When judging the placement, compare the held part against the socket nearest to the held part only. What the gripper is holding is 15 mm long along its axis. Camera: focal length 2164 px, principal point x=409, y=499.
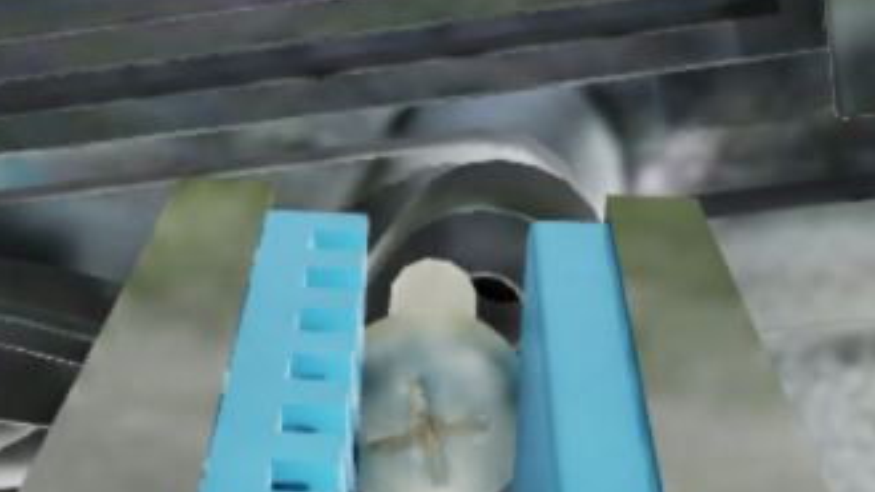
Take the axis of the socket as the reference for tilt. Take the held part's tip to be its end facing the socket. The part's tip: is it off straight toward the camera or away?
Away, by 3°.
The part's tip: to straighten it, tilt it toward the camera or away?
Toward, by 3°.
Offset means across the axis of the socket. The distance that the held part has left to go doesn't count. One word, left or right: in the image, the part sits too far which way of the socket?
left
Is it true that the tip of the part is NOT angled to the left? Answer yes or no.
no
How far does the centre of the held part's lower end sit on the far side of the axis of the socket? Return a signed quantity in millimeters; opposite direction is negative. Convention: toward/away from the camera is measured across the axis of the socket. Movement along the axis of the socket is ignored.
-3.6
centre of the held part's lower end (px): x=433, y=296
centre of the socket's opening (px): x=485, y=316
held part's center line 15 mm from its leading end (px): x=427, y=431
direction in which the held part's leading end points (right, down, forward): [0.02, -0.44, 0.90]
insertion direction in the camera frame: [0.16, -0.45, 0.88]
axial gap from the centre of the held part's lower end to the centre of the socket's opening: 8.3 mm
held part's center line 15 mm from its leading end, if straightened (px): x=377, y=432
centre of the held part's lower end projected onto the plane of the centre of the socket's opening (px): x=457, y=234
